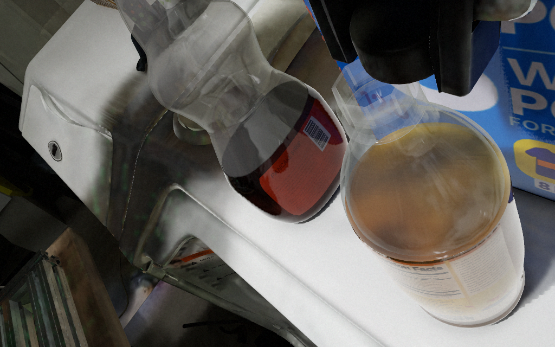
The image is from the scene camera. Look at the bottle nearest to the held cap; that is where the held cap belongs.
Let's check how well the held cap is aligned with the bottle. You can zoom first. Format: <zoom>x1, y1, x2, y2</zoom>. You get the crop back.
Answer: <zoom>265, 0, 555, 290</zoom>
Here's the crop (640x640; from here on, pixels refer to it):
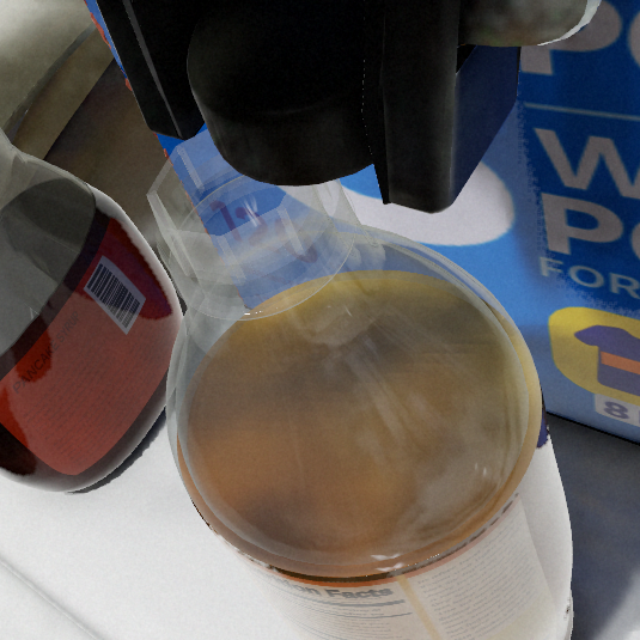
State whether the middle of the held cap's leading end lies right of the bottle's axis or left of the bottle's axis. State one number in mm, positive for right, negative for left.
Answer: 15
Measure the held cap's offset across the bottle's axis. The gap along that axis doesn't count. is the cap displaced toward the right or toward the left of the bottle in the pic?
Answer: toward the right
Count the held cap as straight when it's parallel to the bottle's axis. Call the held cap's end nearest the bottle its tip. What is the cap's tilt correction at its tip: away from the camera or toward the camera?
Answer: The tip needs 7.4° toward the camera.
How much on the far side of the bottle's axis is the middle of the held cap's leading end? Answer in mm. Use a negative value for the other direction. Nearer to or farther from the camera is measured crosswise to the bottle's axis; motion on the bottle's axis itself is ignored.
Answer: 3
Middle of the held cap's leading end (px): [319, 93]
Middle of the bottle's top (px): [226, 175]
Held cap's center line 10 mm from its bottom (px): [303, 40]
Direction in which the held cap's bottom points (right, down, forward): [0.46, 0.40, 0.79]
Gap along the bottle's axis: 4 mm
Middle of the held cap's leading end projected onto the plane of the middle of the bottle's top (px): [326, 114]
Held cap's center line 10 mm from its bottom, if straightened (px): [299, 35]
